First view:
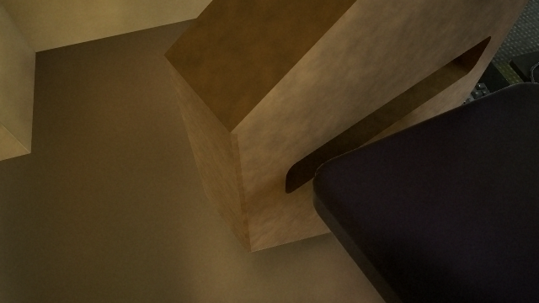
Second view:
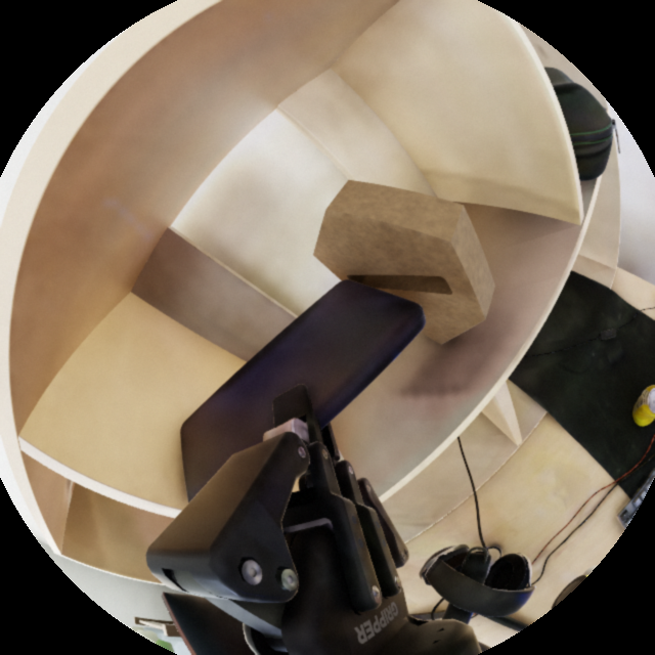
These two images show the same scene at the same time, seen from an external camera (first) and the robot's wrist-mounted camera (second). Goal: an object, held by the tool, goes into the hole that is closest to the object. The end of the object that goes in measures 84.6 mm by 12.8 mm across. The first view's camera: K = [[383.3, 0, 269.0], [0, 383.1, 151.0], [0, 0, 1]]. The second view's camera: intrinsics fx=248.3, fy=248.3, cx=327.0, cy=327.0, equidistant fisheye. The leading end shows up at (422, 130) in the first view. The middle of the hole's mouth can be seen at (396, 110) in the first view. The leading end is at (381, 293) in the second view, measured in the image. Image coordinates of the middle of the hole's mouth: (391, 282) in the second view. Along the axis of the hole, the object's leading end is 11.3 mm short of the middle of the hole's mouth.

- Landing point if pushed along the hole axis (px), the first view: (394, 107)
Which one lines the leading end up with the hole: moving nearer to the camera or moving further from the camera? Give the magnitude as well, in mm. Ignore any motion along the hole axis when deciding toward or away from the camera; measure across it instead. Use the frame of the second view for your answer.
0 mm
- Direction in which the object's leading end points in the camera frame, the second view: [0.73, -0.66, 0.17]
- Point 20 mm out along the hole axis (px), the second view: (379, 306)
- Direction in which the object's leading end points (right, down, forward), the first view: [-0.43, -0.57, 0.70]
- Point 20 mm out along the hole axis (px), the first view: (446, 151)
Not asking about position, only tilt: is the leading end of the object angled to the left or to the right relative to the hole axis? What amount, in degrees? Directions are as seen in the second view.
18° right
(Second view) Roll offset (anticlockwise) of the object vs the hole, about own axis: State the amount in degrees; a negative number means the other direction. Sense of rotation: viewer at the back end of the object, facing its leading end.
-4
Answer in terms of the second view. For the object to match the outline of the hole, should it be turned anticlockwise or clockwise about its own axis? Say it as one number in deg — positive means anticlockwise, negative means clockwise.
4
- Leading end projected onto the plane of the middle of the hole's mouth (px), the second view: (388, 280)
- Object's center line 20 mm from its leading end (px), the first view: (476, 171)
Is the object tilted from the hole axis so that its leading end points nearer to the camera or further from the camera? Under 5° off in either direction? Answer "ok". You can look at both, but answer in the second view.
ok
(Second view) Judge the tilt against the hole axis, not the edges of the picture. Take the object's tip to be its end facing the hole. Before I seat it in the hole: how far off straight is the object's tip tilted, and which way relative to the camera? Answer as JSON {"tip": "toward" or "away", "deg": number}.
{"tip": "away", "deg": 3}
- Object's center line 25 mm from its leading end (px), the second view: (355, 317)
